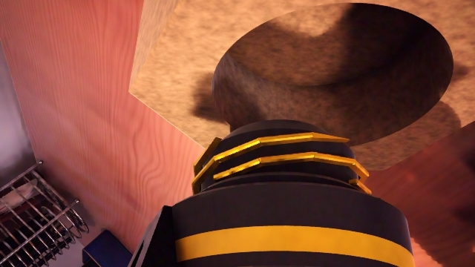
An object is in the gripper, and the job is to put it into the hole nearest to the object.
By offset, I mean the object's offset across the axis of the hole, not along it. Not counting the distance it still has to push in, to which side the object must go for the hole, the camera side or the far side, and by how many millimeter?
To the camera side, 9.6 mm.

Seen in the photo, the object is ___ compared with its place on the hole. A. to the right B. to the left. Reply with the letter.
B

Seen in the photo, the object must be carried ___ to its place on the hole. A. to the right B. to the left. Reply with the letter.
A
